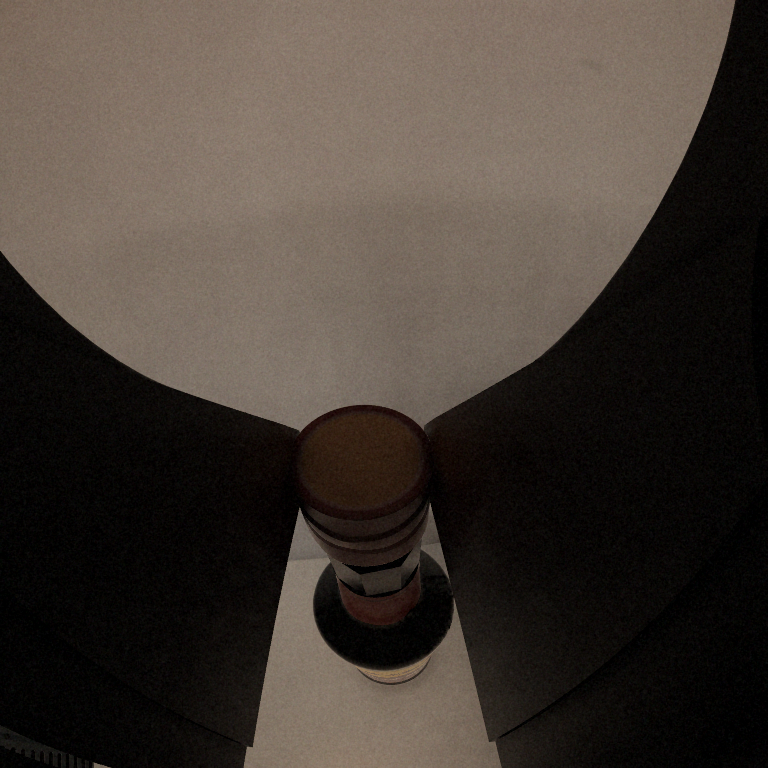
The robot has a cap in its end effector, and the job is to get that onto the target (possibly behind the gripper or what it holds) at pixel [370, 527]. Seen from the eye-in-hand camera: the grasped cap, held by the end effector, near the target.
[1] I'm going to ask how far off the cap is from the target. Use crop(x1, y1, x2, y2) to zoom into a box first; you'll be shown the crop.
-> crop(280, 410, 470, 600)
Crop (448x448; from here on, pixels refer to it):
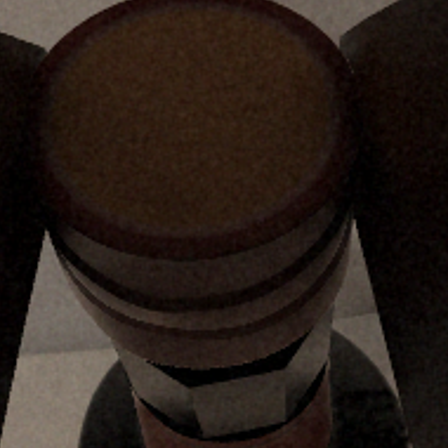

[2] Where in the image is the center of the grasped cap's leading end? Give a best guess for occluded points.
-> (206, 243)

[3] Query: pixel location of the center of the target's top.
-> (214, 277)

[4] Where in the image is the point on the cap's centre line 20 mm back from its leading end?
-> (191, 136)

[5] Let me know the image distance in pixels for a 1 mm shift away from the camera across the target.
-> 7.9

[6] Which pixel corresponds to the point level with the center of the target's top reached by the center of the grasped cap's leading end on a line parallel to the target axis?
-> (208, 258)

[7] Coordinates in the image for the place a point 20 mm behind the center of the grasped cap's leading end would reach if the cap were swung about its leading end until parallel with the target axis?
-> (190, 144)

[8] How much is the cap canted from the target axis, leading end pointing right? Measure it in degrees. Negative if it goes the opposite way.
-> -1

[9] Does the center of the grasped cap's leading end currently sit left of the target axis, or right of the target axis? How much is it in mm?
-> left, 0.3 mm

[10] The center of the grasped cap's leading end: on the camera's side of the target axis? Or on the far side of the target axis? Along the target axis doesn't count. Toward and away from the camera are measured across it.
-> far side

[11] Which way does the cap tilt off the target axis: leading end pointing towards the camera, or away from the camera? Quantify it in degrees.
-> towards, 3 degrees

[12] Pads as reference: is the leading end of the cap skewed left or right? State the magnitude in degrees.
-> right, 1 degree
